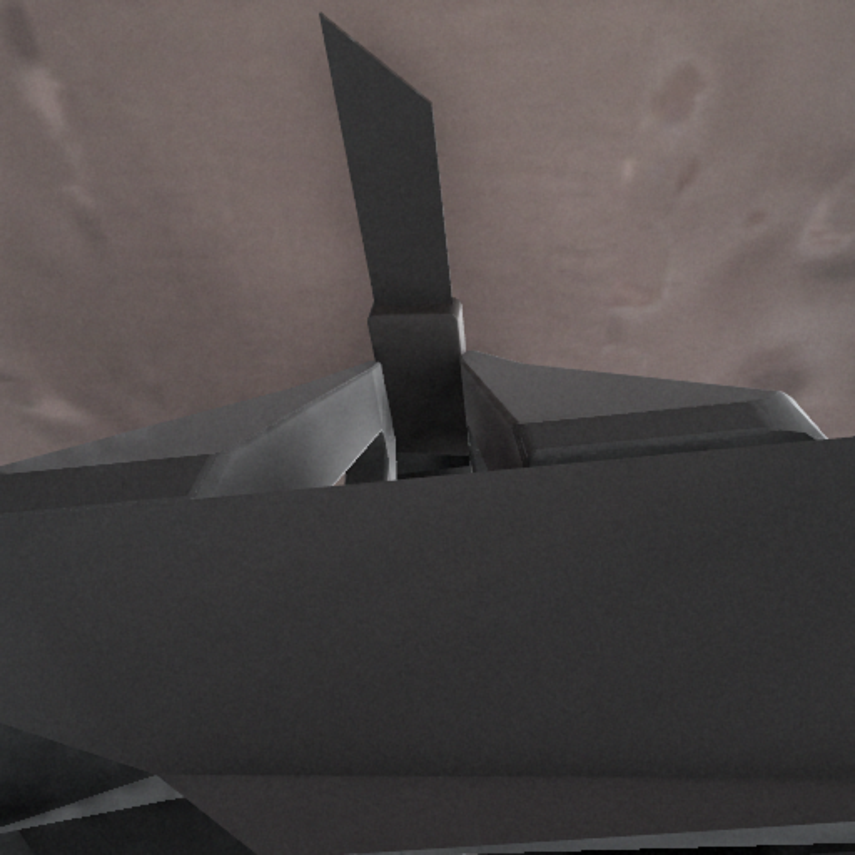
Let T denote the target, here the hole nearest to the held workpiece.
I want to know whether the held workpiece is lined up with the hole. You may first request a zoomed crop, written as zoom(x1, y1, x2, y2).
zoom(250, 190, 590, 530)
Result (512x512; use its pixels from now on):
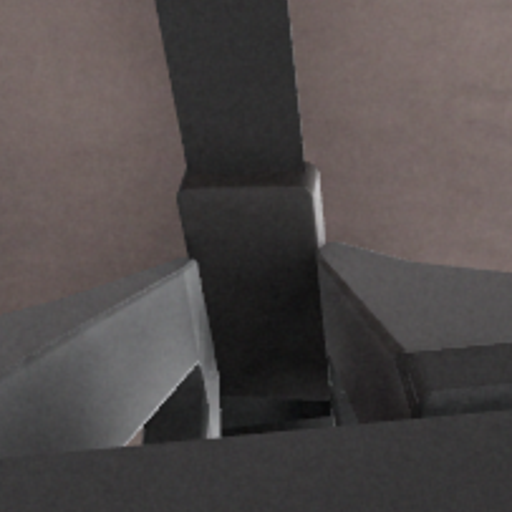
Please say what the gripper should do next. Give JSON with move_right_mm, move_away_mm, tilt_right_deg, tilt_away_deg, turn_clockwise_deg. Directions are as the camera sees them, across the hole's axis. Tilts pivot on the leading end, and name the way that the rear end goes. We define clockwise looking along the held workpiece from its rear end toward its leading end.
{"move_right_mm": 0.2, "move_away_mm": 0.6, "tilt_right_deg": 1, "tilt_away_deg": 1, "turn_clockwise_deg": -11}
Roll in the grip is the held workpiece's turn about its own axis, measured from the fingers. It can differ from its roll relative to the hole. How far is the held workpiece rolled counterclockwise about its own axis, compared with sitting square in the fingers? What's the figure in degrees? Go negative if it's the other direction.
-9.3
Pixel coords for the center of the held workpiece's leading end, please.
(277, 386)
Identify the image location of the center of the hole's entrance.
(279, 391)
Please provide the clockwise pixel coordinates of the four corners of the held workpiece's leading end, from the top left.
(223, 371), (338, 373), (334, 402), (216, 400)
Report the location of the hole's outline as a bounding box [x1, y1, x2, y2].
[198, 353, 366, 431]
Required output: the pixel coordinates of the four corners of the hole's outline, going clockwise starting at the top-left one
(198, 371), (355, 353), (366, 412), (199, 431)
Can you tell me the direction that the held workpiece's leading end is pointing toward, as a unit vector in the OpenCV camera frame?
[0.11, 0.73, 0.67]
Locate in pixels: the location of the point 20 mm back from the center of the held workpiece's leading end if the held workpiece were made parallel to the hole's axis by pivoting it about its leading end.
(260, 250)
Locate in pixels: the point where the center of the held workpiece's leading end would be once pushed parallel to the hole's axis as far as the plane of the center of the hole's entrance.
(278, 394)
